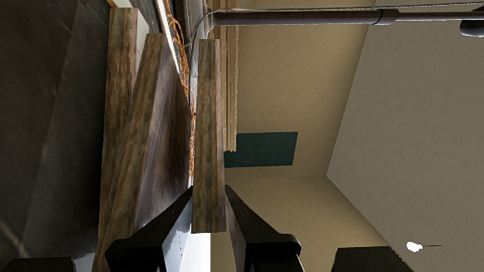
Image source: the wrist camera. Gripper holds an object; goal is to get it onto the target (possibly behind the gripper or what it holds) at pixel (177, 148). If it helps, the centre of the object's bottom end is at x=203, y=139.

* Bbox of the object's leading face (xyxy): [190, 38, 207, 233]
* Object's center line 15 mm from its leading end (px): x=212, y=139
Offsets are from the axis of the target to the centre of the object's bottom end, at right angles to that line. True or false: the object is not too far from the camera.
False
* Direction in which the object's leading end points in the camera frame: [-1.00, 0.01, -0.03]
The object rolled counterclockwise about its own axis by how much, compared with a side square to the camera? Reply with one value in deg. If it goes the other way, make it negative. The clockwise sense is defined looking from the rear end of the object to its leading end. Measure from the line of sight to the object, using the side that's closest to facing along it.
-19
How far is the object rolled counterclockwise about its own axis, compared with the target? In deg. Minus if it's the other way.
0
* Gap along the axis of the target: 32.2 mm
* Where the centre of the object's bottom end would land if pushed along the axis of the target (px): x=182, y=140
